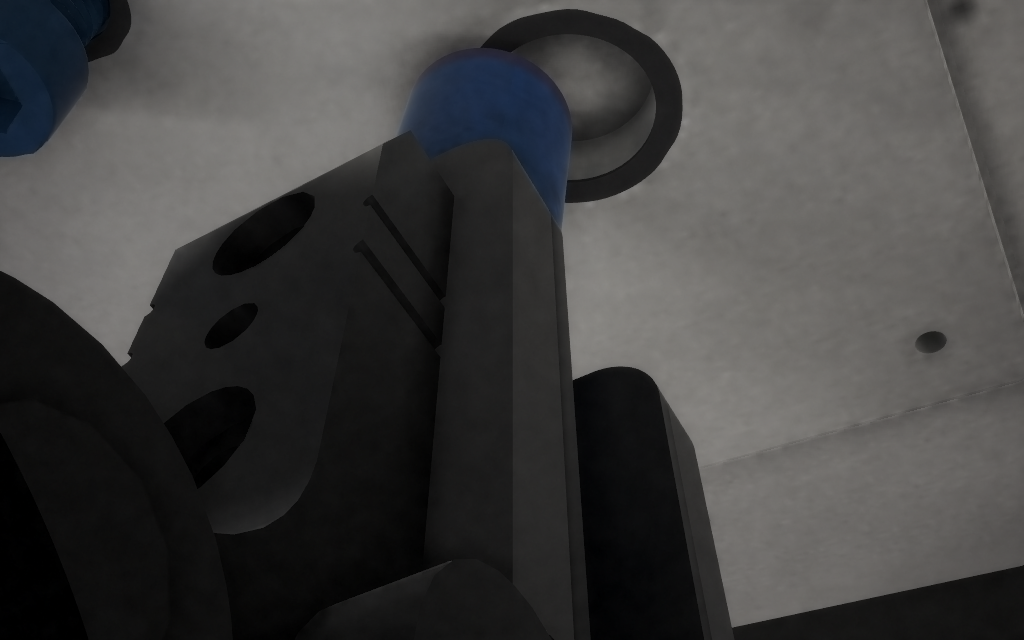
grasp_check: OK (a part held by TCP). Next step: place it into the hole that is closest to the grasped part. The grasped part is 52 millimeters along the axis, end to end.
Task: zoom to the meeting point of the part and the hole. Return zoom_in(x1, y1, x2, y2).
zoom_in(250, 0, 840, 590)
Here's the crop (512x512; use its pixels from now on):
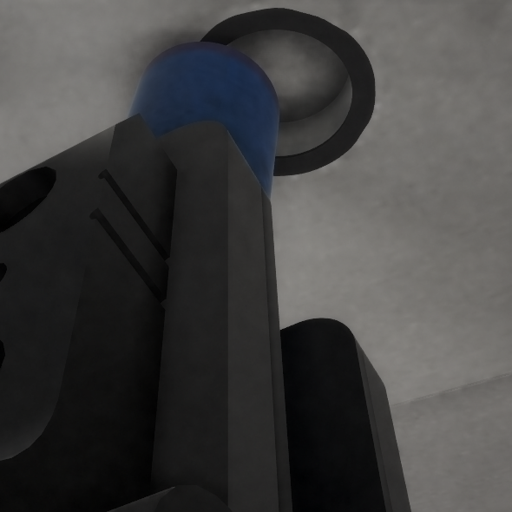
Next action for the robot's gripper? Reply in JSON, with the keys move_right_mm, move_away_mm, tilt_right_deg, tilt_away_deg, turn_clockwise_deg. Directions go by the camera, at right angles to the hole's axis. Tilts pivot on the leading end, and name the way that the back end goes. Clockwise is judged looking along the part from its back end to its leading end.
{"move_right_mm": 7.4, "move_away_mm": 0.4, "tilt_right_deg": 1, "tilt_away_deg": -1, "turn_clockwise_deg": 0}
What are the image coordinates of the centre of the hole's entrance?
(276, 96)
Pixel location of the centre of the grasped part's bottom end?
(208, 106)
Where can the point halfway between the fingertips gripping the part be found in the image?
(192, 352)
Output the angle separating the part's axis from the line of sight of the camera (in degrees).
32°
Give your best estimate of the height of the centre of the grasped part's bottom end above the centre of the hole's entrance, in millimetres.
4.8 mm
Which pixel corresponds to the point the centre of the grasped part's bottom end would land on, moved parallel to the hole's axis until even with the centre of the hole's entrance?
(212, 84)
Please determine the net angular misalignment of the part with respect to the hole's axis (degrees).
1°
